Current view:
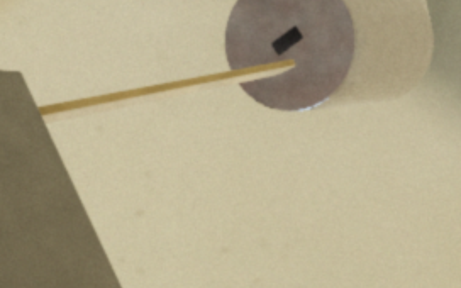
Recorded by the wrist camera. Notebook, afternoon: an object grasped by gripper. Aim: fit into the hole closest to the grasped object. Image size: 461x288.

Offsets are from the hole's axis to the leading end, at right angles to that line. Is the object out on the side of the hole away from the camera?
No
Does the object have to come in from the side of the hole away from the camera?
No
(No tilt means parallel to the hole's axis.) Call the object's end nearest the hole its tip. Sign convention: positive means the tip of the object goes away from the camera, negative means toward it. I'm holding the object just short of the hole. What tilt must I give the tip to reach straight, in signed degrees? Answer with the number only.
-2
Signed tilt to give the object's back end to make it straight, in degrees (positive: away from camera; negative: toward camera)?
+2°
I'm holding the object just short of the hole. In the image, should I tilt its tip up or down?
Down
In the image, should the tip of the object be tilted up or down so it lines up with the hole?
down
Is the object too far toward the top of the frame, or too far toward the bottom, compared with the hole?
Too far toward the bottom
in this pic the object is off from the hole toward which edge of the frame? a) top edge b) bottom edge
b
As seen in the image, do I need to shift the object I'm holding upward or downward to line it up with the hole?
upward
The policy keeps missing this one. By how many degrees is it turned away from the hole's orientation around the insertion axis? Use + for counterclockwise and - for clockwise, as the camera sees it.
-8°
